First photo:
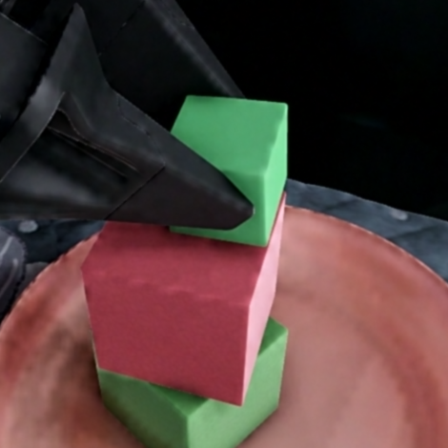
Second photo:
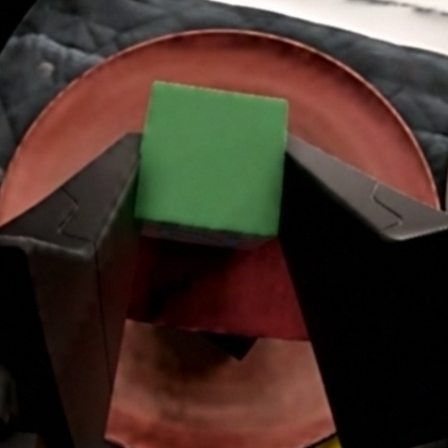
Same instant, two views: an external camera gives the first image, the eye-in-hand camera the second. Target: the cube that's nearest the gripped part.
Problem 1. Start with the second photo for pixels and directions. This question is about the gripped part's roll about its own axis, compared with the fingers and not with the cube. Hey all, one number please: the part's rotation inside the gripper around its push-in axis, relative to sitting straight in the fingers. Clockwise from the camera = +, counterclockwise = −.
9°

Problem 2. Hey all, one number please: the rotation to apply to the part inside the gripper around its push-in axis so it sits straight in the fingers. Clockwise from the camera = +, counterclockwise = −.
-9°

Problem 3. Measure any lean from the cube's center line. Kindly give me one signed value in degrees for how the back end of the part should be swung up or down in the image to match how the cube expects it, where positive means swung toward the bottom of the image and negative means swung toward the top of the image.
-4°

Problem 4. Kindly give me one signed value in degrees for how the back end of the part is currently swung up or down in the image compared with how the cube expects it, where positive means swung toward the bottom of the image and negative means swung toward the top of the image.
+4°

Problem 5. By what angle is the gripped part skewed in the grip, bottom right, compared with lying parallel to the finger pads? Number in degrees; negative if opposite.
0

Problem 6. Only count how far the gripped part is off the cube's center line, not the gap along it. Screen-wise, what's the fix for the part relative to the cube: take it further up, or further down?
Take it further down on the screen.

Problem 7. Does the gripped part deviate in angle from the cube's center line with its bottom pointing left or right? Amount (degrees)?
left, 7°
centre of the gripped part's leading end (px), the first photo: (229,204)
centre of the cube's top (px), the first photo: (187,226)
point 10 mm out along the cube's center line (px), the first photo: (187,201)
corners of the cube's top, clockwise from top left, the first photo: (138,163), (287,189), (249,306), (78,267)
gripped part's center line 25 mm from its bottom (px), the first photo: (224,141)
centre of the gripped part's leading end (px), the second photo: (201,188)
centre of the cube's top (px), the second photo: (227,236)
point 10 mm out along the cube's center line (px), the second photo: (227,228)
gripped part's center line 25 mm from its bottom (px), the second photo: (211,160)
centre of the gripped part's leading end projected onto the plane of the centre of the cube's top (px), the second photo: (202,193)
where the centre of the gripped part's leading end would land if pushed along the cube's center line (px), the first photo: (228,216)

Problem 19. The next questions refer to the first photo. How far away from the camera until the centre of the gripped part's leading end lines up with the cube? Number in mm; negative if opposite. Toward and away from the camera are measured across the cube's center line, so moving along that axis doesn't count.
-5

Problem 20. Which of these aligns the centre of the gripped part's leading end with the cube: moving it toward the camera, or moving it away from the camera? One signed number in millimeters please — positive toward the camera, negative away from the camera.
5

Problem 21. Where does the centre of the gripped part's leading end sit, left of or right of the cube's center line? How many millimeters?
right, 12 mm

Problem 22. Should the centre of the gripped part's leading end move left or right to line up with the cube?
left
